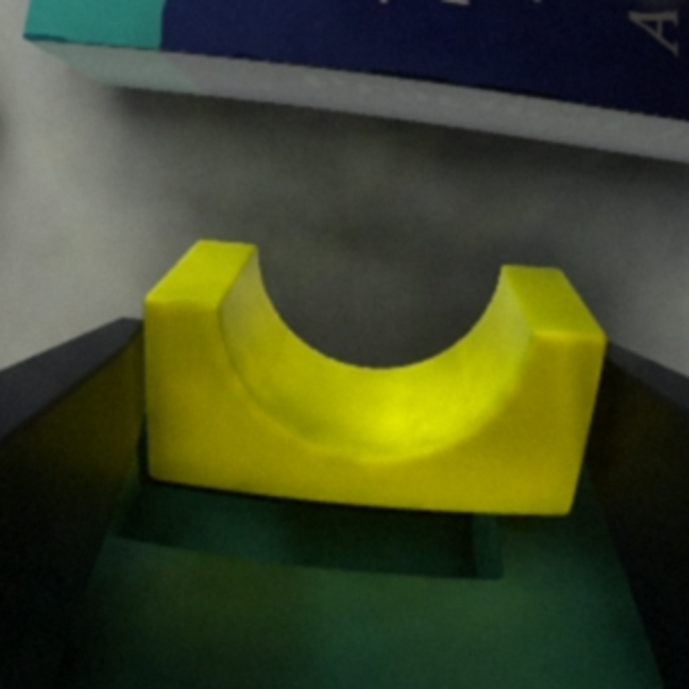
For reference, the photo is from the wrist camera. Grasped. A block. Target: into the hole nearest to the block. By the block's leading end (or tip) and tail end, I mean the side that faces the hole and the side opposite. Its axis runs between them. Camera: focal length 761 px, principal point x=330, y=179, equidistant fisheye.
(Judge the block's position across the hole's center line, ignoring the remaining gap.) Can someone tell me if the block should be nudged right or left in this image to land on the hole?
It should be nudged left.

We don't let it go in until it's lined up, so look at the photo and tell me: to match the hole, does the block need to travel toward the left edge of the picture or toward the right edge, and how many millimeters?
Toward the left edge, 10 mm

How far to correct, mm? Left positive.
10 mm

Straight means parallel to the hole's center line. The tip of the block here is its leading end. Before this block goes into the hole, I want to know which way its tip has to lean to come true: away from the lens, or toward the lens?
Away from the lens

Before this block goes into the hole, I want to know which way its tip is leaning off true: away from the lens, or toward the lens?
Toward the lens

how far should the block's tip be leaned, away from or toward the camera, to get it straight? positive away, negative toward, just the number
+7°

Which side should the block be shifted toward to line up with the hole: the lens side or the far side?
the lens side

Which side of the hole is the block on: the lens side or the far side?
the far side
